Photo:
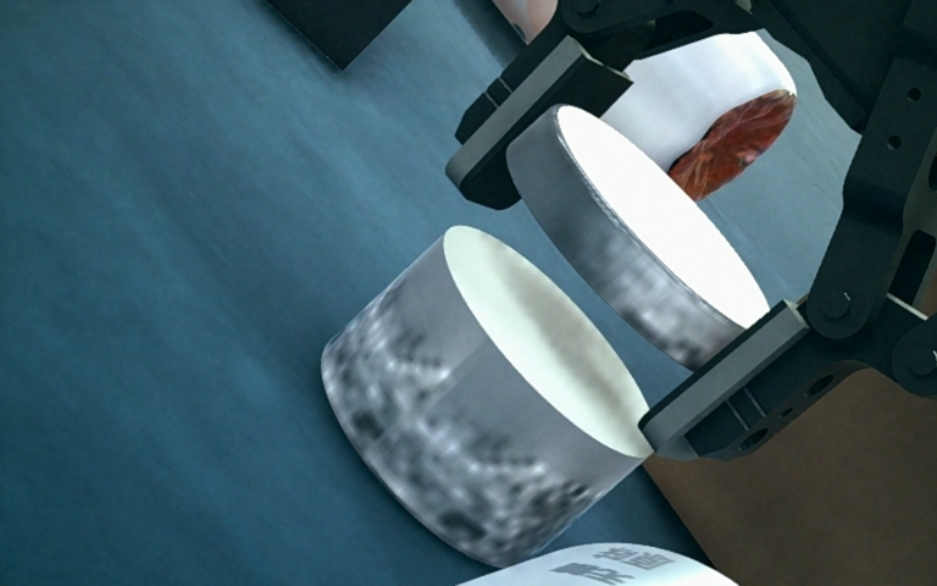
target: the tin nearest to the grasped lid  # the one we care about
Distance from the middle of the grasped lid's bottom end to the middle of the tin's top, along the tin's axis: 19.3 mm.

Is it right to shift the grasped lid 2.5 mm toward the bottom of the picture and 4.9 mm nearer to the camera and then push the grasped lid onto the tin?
Yes. It's already straight, so go ahead.
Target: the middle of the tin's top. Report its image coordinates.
(552, 339)
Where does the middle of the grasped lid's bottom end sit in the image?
(620, 260)
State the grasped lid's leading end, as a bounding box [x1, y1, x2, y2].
[505, 142, 731, 381]
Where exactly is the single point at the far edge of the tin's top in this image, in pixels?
(582, 311)
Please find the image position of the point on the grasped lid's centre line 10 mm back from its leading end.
(657, 225)
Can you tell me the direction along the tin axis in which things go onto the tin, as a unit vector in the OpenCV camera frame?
[-0.70, 0.65, 0.30]
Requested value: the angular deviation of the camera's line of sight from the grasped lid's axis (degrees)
76
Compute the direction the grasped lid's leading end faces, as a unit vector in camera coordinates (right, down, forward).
[-0.69, 0.66, 0.29]
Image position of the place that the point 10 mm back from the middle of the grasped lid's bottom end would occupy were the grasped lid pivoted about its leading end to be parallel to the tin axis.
(657, 225)
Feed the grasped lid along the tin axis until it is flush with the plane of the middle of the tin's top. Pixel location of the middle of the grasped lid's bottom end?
(548, 325)
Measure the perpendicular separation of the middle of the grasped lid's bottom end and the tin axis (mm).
5.5
